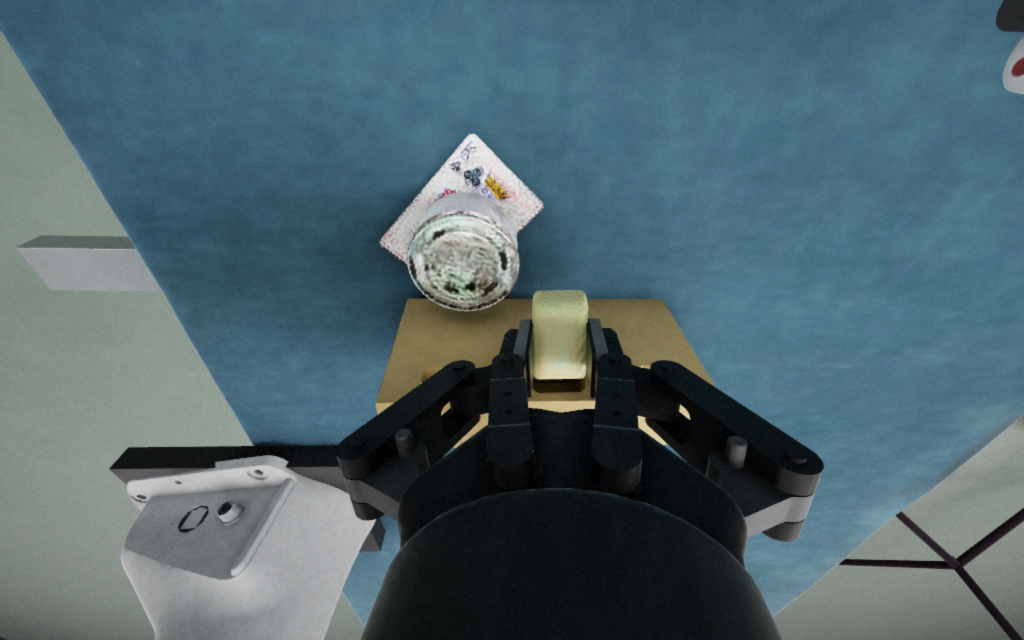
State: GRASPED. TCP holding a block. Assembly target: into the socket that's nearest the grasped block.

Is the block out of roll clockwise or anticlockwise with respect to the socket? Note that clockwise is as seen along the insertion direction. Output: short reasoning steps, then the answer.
Across its leading end, its midline runs from (534, 373) to (585, 373)
Matched to the socket, that would run from (534, 375) to (585, 372)
So it's rolled about 7° clockwise
Answer: Clockwise
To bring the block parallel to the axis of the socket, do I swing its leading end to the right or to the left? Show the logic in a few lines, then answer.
Leading end at (560, 373)
30 mm back along its center line: (559, 319)
If it were straight, that would be at (566, 328)
The difference has a component of 8.5 px to the left
At about 2.12 px/mm, that's 8.5 / 2.12 = 4.0 mm
Its tail end leans asin(4.0 / 30) = 8° that way, so its leading end points to the right
Answer: Left
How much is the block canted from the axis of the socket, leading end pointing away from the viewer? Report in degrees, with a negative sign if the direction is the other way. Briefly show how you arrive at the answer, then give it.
If it were straight, the block would be seen about 46° from end-on
It's seen about 60° from end-on
Its tail end leans 60 - 46 = 14° away from the viewer, so its leading end points toward the viewer
Answer: -14
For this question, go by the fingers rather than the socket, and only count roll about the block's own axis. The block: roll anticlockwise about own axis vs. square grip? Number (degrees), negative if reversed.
1
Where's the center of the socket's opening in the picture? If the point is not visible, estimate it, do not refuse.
(558, 378)
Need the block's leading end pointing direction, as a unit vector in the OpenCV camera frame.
[0.05, 0.92, 0.38]
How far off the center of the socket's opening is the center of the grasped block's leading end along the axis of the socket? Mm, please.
3.7 mm
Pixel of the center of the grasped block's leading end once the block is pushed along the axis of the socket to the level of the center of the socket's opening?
(559, 378)
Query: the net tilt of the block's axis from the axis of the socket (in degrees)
16
